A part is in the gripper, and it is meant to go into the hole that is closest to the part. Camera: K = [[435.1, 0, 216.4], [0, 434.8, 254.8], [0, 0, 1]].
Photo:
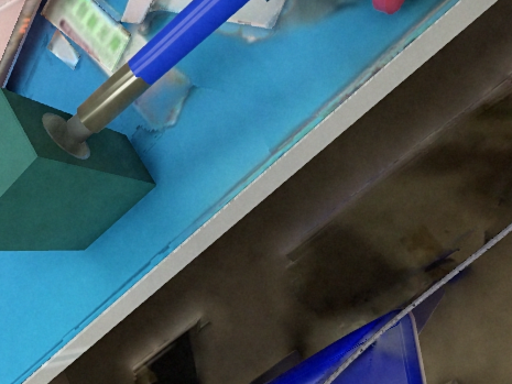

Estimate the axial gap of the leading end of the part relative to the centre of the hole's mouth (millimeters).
1.8 mm

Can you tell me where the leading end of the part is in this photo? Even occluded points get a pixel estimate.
(75, 131)

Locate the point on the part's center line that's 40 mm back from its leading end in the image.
(175, 41)

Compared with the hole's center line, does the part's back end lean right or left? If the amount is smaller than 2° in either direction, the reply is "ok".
right

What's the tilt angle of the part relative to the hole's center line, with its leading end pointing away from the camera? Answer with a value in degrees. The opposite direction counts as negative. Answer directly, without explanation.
+5

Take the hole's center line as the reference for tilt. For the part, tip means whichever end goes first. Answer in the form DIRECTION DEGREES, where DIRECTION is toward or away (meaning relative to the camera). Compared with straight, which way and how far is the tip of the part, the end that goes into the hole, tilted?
away 5

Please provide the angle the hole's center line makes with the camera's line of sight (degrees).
65°

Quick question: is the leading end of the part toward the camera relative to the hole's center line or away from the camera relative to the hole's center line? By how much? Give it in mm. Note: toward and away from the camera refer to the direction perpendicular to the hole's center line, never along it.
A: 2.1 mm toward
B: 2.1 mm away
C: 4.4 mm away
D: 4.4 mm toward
B

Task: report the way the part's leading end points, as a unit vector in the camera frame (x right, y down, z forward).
[-0.78, 0.47, 0.40]

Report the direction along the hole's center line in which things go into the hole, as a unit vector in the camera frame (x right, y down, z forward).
[-0.74, 0.56, 0.36]
